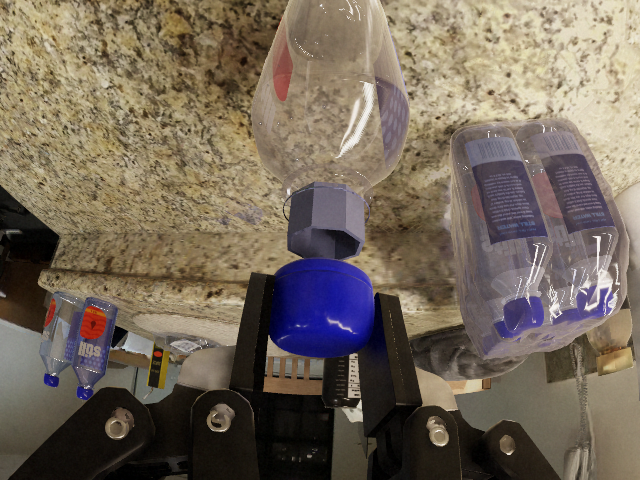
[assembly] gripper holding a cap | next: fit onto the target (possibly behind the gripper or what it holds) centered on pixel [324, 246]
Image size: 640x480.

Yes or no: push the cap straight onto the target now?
No. Tilt the cap's back end 9 degrees away from the camera, pivoting on its leading end. Then push it straight on.

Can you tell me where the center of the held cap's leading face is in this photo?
(321,283)

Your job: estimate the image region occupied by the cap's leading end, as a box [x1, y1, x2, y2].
[272, 255, 371, 305]

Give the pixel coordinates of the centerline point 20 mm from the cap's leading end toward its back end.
(318,344)

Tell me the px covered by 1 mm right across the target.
3.0

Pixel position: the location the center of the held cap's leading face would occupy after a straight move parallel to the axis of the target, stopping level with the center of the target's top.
(323,246)

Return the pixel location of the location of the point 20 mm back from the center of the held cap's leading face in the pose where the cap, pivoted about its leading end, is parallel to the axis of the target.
(318,347)
